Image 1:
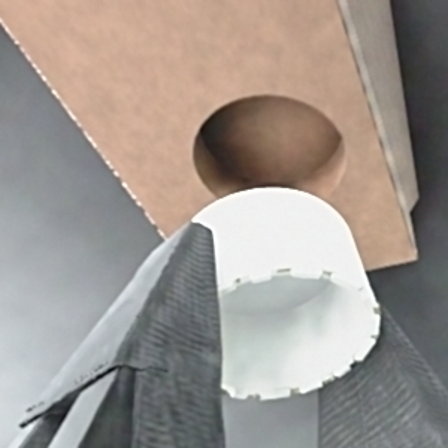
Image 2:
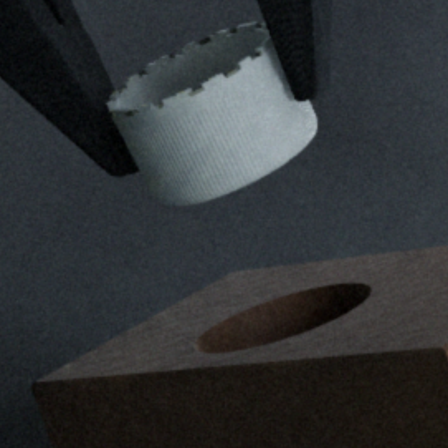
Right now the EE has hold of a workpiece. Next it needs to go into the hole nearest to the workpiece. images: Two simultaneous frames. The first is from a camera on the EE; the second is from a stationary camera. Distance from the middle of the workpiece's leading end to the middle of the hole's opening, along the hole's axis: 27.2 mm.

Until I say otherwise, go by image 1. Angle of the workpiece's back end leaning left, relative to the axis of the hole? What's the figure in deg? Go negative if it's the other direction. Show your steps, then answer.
Leading end at [263, 254]
10 mm back along its center line: [271, 299]
If it were straight, that would be at [260, 302]
The difference has a component of 10.7 px right
At about 6.4 px/mm, that's 10.7 / 6.4 = 1.7 mm
Its back end leans asin(1.7 / 10) = 10° that way, so its leading end points left
Final answer: -10
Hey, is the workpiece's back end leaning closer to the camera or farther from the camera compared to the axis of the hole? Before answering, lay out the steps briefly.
If it were straight, the workpiece would be seen about 49° from end-on
It's seen about 45° from end-on
Its back end leans 49 - 45 = 4° closer to the camera, so its leading end points farther from the camera
Final answer: Closer
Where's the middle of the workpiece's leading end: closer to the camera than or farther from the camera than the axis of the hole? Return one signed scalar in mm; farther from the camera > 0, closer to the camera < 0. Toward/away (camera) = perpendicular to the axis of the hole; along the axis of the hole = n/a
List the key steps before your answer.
Image 1: leading end at [263, 254], hole at [269, 160]
Image 2: leading end at [238, 163], hole at [282, 317]
Let g be the gap along the axis, d the offset away from image 1's camera, and s the offset to the right in image 1
s ≈ -0.2 mm
In image 1 it looks 15.7 mm out along the axis: 0.63 g + 0.77 d = 15.7
In image 2 it looks 26.2 mm out along the axis: 0.98 g + 0.21 d - 0.08 s = 26.2
Solving: g = 27.1 mm, d = -1.8 mm
Final answer: -1.8
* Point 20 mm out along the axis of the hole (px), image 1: [265, 231]
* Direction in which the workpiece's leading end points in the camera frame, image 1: [-0.17, -0.68, 0.71]
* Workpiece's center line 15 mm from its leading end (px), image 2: [199, 83]
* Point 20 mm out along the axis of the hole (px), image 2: [246, 205]
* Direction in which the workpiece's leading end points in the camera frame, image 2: [0.40, 0.85, 0.34]
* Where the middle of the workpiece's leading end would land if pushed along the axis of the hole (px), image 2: [288, 317]
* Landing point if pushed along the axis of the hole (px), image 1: [269, 153]
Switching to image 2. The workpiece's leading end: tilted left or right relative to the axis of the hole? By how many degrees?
Right, 8 degrees
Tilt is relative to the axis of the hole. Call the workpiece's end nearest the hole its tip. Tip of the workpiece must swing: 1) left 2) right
1
